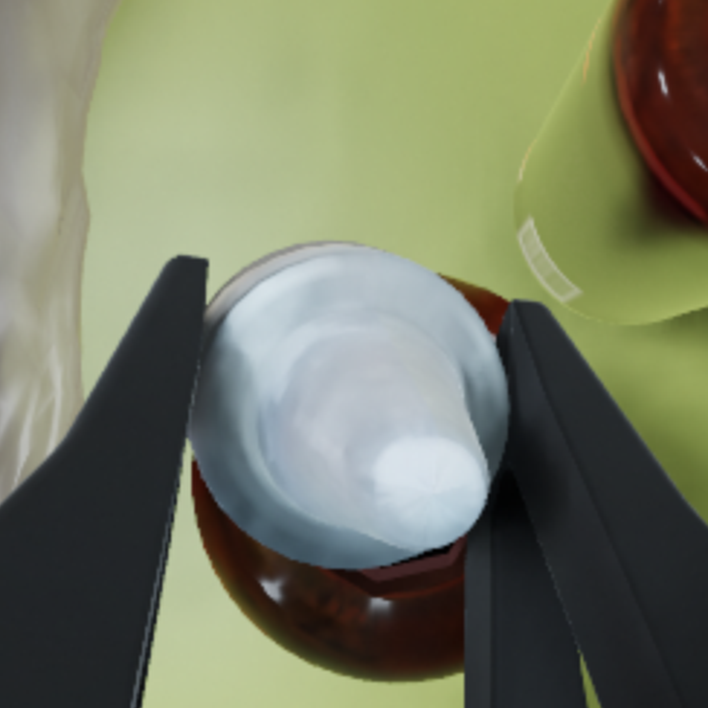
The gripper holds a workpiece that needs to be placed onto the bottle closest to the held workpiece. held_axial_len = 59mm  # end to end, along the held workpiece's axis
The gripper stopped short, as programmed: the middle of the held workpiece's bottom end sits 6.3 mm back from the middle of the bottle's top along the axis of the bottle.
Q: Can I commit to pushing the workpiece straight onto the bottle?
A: No. Swing the workpiece's rear end 9 degrees left and 9 degrees up in the image, pivoting on its leading end. Move the workpiece 6.2 mm right and 9.3 mm down in the image. Then slide it straight on.
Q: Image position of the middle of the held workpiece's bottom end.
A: (327, 387)
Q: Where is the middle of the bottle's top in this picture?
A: (394, 484)
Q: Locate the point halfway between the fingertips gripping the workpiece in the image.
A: (348, 325)
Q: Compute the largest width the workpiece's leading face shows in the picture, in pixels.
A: 294 px
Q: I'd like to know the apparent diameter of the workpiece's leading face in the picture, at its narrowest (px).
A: 287 px
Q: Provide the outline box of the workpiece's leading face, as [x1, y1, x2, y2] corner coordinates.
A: [181, 241, 471, 530]
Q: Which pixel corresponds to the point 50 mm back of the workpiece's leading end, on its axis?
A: (411, 474)
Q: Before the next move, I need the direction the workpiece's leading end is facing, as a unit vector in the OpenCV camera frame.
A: [-0.10, 0.00, 0.99]
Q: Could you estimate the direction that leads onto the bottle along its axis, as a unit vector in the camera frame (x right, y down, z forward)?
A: [0.06, 0.15, 0.99]
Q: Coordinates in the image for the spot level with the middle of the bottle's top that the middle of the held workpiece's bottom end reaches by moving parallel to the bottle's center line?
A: (331, 390)
